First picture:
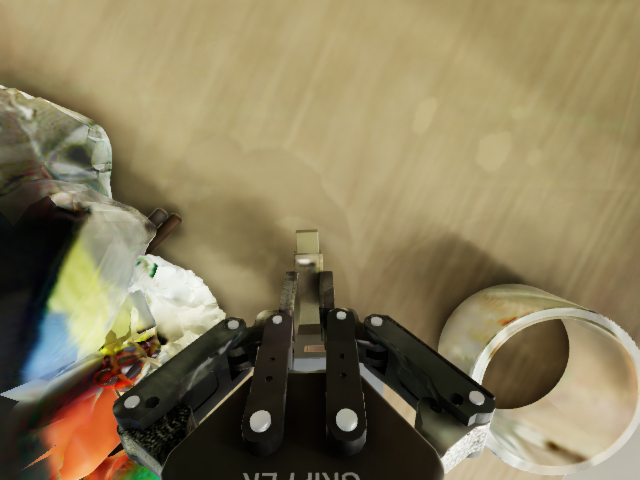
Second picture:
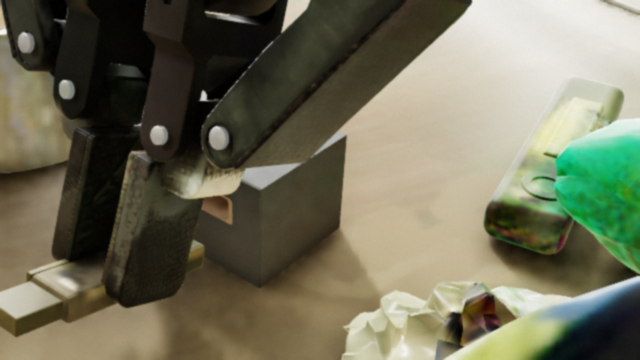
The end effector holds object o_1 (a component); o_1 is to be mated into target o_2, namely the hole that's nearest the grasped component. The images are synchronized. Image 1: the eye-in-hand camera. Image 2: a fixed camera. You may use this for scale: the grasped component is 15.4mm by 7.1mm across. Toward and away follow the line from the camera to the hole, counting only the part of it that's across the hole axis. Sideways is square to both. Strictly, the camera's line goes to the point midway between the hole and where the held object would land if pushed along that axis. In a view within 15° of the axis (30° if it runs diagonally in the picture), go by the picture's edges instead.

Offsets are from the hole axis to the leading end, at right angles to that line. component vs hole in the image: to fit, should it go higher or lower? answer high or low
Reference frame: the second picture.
high

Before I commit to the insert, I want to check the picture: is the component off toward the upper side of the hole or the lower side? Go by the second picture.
It's off toward the lower side in the picture.

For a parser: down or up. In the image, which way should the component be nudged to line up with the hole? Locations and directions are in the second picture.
up

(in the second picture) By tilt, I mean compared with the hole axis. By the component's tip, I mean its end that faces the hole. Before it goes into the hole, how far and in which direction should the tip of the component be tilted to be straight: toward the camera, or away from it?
9° toward the camera

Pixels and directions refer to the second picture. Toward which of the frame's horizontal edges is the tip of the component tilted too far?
Toward the bottom edge

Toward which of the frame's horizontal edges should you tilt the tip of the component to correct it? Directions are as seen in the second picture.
Toward the top edge

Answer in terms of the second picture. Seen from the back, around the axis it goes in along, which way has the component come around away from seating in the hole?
Counterclockwise

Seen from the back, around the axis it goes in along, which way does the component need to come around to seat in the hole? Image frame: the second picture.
Clockwise
